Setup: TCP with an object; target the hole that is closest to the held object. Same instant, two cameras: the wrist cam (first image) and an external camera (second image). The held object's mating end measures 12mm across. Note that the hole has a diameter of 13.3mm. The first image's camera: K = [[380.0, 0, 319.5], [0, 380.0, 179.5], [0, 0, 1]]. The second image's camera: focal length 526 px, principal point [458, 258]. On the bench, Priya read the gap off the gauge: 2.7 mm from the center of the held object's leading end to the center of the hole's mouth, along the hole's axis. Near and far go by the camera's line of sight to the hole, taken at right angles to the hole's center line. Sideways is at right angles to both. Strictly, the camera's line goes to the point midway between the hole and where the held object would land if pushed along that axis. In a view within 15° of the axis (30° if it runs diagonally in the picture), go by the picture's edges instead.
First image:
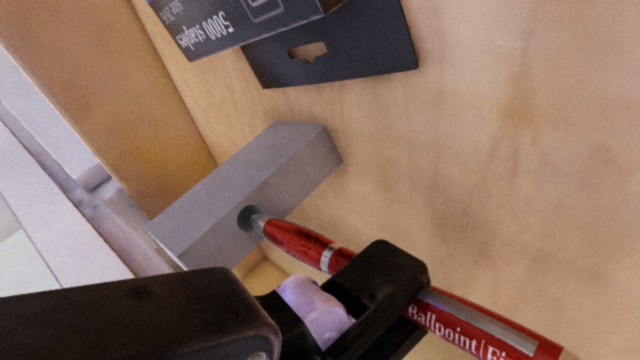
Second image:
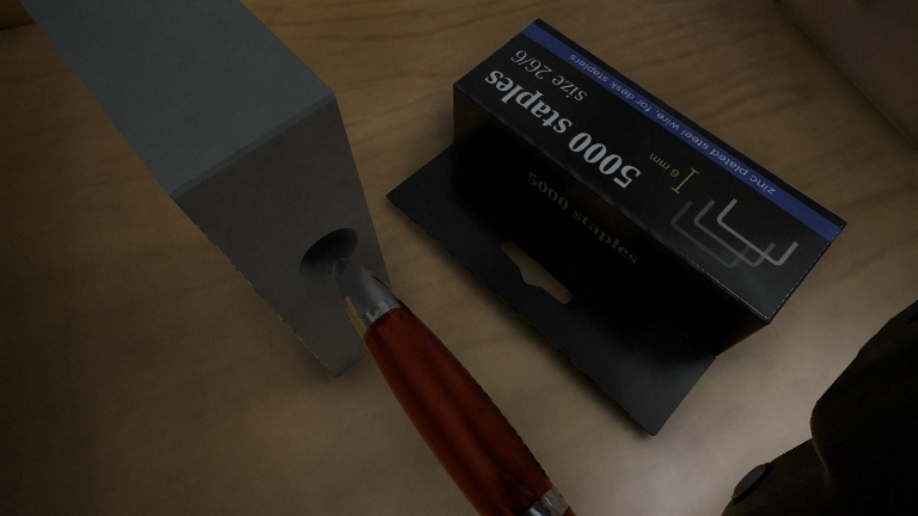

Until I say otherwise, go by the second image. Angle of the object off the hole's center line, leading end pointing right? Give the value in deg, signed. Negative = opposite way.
4
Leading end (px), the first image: [253, 218]
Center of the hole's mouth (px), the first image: [249, 218]
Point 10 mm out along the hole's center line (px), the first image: [260, 223]
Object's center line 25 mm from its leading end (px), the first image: [285, 235]
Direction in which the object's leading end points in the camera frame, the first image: [-0.67, -0.20, 0.71]
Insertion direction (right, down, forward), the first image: [-0.63, -0.16, 0.76]
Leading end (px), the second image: [340, 263]
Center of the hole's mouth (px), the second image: [329, 254]
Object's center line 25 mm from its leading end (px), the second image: [418, 368]
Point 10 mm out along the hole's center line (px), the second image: [361, 291]
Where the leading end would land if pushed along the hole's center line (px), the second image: [331, 254]
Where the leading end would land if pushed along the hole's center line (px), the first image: [250, 217]
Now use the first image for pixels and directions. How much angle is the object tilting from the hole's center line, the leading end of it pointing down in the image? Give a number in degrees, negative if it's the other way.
0
